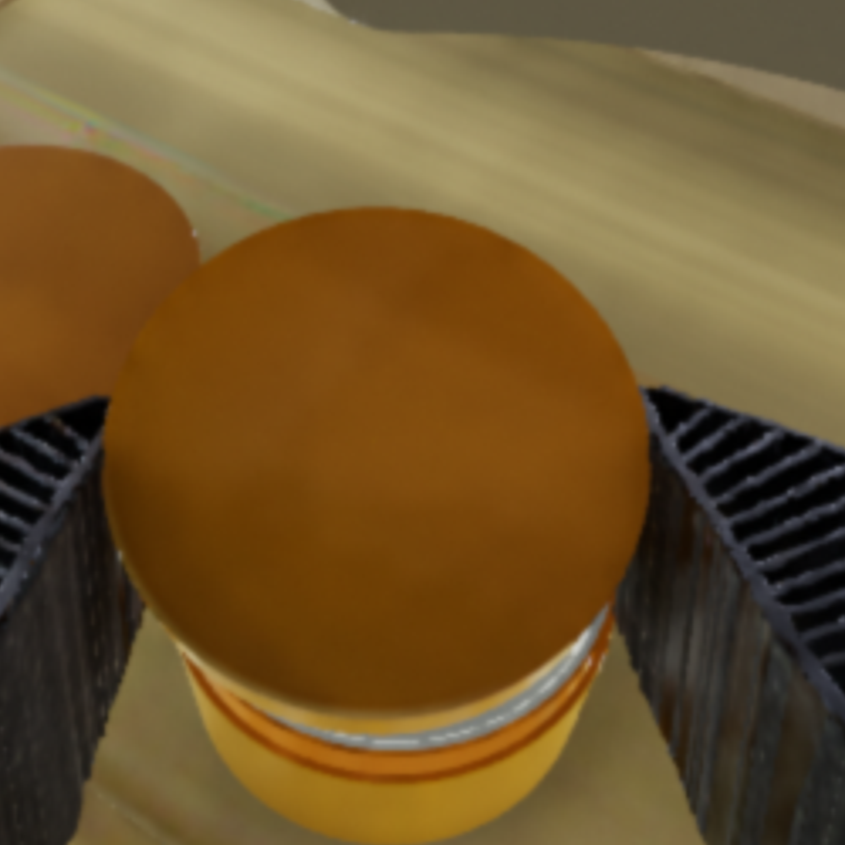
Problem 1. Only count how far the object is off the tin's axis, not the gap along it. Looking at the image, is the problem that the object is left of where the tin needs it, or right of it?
It's left of it.
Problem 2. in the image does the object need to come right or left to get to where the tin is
right
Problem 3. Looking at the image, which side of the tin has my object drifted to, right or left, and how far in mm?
Left, 2.1 mm
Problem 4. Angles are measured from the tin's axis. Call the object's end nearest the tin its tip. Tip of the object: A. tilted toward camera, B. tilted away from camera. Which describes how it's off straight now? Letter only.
B
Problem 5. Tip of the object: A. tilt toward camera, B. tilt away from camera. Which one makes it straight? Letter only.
A
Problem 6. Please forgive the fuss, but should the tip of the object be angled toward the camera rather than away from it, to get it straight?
Yes
